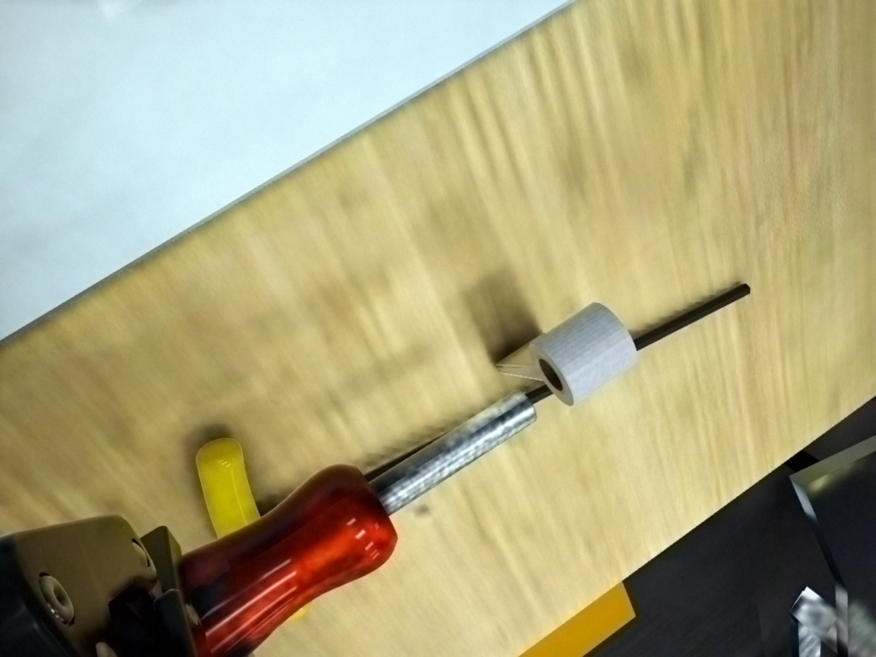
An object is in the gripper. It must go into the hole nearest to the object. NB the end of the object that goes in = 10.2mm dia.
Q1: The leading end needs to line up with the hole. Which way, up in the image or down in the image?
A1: up
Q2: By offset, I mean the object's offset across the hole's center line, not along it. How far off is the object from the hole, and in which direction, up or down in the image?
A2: 3.3 mm down
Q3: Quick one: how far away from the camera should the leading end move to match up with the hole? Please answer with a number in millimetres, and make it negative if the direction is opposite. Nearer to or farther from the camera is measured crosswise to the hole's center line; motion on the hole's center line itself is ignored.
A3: 0.2
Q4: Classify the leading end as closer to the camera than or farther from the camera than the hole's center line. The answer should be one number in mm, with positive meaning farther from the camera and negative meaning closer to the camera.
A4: -0.2
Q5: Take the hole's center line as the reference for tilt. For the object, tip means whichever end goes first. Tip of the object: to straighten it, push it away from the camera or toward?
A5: Toward
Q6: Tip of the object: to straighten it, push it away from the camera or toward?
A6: Toward
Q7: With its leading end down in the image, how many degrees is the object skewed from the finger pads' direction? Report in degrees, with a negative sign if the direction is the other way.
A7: 1
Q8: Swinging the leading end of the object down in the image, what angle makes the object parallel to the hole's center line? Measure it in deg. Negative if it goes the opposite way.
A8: -1
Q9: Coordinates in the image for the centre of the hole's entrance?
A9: (550, 374)
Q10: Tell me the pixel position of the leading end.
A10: (526, 405)
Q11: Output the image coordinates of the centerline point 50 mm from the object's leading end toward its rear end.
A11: (373, 502)
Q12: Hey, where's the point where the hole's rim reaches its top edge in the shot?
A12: (539, 358)
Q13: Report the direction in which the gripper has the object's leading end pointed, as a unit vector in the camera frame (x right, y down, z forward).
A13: [0.83, -0.47, 0.29]
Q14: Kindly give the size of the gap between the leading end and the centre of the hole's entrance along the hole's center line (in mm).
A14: 10.9 mm
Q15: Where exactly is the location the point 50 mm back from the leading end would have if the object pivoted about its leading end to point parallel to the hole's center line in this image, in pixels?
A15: (375, 506)
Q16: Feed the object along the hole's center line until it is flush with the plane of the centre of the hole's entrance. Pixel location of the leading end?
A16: (557, 384)
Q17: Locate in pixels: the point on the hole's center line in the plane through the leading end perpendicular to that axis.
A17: (519, 395)
